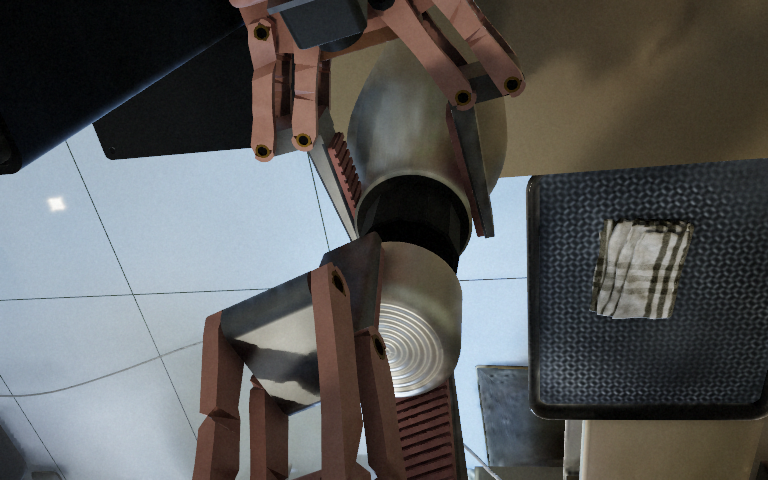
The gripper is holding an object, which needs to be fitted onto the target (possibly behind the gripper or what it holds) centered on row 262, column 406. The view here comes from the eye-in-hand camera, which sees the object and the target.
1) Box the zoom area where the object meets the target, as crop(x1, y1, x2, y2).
crop(260, 150, 500, 390)
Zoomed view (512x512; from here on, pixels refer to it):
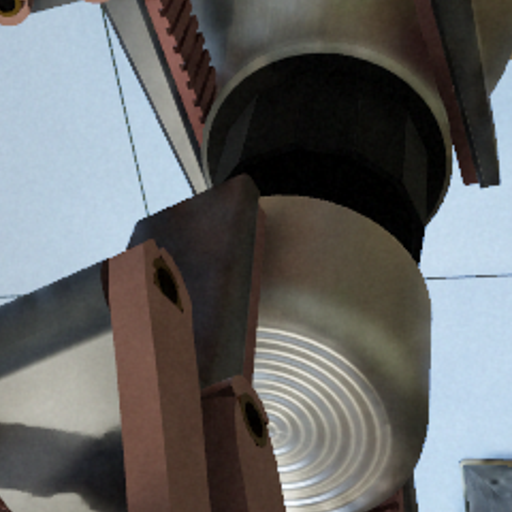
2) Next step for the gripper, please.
Tilt the object's tail end 4° right, pivoting on its leading end. Shift the object 2 mm towards the camera. Then slide it straight on.
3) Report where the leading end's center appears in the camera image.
[299, 305]
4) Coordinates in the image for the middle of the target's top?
[312, 239]
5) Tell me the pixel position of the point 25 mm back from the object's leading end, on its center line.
[271, 405]
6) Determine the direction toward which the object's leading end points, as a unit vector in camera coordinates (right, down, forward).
[0.19, -0.53, 0.82]
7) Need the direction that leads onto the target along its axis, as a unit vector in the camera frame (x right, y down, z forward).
[0.12, -0.52, 0.85]
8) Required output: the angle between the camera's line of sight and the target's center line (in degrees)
34°
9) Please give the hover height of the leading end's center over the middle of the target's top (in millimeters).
18 mm
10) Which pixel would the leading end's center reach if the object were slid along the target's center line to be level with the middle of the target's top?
[308, 247]
